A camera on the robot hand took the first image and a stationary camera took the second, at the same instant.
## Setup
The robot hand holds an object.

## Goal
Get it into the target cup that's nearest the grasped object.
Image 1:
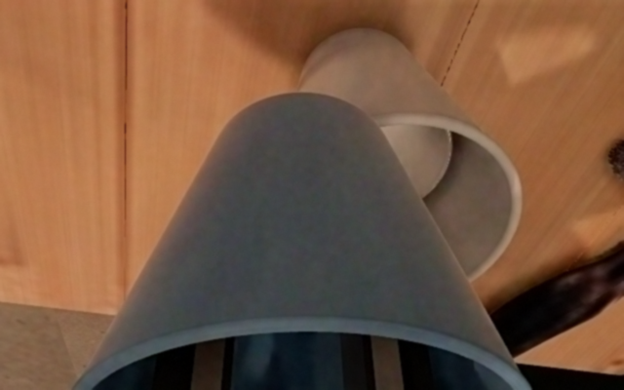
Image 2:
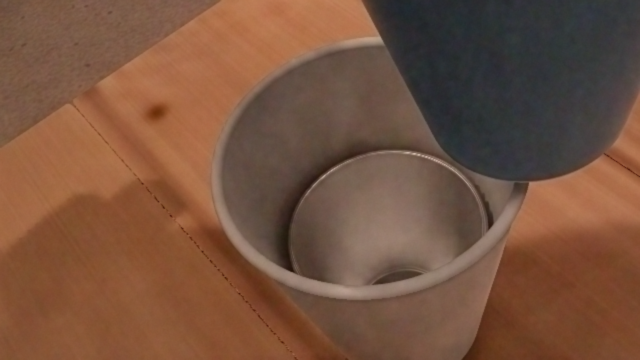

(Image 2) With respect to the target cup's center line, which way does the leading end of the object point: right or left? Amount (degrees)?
Right, 2 degrees
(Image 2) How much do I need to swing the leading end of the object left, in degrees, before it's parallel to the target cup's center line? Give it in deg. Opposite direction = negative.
2
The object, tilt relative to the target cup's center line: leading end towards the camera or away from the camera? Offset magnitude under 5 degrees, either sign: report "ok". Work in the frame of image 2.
ok
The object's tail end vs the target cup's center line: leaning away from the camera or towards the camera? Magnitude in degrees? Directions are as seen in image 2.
Away, 3 degrees
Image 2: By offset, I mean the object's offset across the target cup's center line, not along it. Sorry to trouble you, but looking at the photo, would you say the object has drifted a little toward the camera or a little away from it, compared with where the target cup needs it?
away
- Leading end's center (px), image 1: (301, 162)
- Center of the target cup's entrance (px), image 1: (387, 231)
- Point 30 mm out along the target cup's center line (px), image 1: (400, 301)
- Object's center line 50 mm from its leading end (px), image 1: (301, 306)
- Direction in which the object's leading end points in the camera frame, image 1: [-0.01, -0.70, 0.72]
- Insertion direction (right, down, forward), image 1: [-0.03, -0.66, 0.75]
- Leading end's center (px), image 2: (525, 111)
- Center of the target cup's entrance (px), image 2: (363, 149)
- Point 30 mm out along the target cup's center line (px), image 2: (344, 77)
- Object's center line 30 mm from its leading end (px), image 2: (521, 26)
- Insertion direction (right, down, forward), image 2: [0.21, 0.58, 0.79]
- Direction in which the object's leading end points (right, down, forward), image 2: [0.25, 0.61, 0.75]
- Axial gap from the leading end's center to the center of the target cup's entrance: 0.48 cm
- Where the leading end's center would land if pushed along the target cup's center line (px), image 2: (525, 122)
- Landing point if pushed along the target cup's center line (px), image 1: (301, 152)
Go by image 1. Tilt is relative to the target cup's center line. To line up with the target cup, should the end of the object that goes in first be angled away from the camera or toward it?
away
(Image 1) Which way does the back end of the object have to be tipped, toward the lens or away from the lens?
Toward the lens
